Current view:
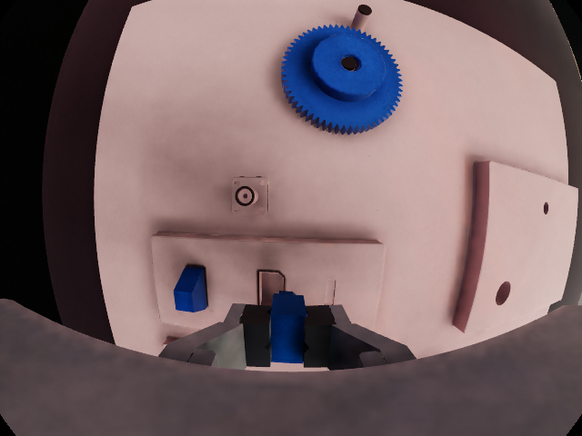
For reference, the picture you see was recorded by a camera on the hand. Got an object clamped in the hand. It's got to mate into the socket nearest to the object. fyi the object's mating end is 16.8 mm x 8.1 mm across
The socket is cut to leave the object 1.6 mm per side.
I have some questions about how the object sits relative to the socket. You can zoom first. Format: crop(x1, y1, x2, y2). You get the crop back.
crop(220, 240, 330, 350)
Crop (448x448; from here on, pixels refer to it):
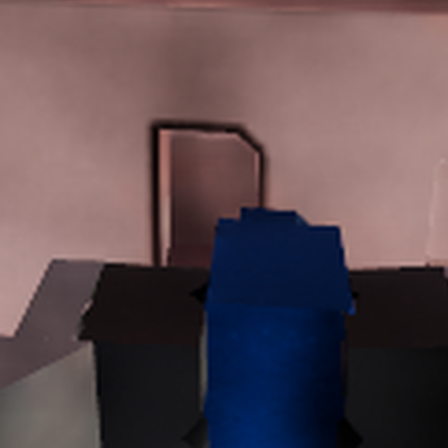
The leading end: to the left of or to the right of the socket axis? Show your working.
Leading end at (273, 278), socket at (208, 211)
Gap along the axis ≈ 10.5 mm
Pushed straight in, it lands at (273, 238)
Its miss has a component of 66.7 px to the right
Scale that way ≈ 8.56 px/mm
Offset = 66.7 / 8.56 = 7.8 mm
=> Right
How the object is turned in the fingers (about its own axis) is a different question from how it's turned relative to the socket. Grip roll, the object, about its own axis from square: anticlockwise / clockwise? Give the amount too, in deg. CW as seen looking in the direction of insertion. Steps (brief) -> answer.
Across its leading end, its midline runs from (236, 276) to (310, 280)
Square in the fingers, that would run from (236, 277) to (310, 278)
So it's rolled about 3° clockwise
=> 3° clockwise
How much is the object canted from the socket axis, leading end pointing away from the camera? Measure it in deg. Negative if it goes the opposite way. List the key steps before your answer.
Leading end at (273, 278)
20 mm back along its center line: (272, 378)
If it were straight, that would be at (274, 377)
The difference has a component of 1.6 px further from the camera
At about 9.1 px/mm, that's 1.6 / 9.1 = 0.2 mm
Its tail end leans asin(0.2 / 20) = 1° that way, so its leading end points nearer to the camera
=> -1
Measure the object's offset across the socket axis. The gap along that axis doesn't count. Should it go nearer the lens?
Yes
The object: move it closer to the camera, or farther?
Closer
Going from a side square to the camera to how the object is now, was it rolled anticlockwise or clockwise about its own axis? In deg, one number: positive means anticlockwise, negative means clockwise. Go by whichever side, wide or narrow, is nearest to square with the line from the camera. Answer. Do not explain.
-3
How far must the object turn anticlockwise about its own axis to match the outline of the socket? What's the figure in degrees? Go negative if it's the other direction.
2
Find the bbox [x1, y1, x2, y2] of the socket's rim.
[159, 131, 258, 287]
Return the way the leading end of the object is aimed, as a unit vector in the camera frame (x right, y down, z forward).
[-0.01, -0.11, 0.99]
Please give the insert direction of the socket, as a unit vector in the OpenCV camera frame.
[-0.02, -0.10, 0.99]
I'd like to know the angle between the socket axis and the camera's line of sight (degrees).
23
